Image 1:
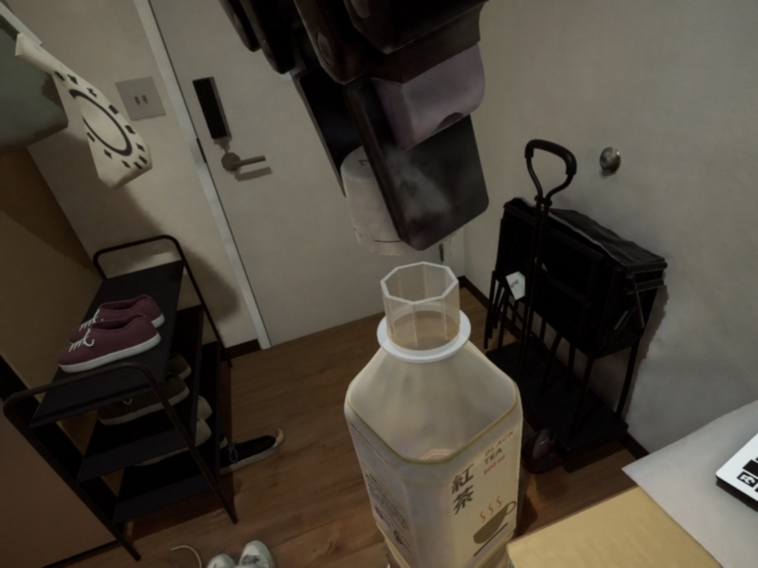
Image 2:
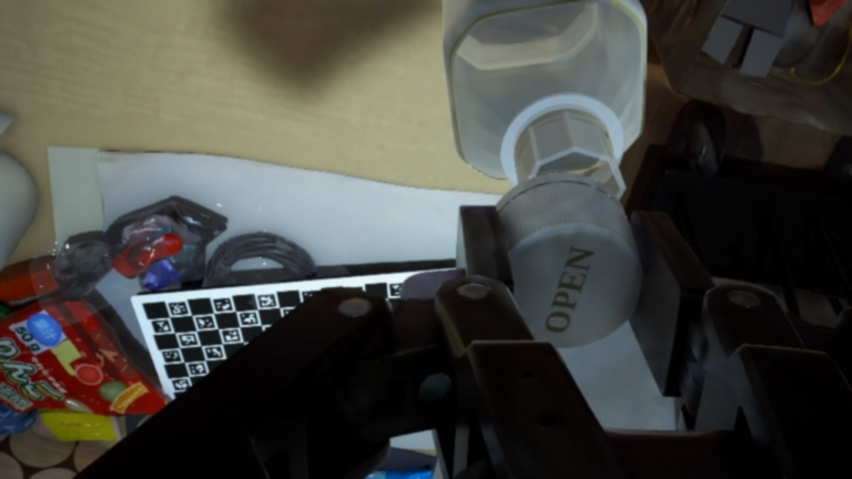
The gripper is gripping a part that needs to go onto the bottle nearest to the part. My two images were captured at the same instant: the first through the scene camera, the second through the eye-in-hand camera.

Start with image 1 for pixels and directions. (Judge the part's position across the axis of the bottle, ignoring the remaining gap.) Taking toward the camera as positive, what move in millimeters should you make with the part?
-10 mm

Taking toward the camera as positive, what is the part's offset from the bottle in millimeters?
10 mm

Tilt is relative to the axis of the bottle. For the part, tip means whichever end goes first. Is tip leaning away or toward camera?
away

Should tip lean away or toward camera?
toward

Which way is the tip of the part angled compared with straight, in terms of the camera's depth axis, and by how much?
Away from the camera, 4°

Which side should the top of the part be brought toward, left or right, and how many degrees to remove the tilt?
Right, 6°

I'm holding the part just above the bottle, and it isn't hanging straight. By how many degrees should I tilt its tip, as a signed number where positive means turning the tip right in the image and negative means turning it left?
-6°

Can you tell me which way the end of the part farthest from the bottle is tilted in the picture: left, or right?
Left
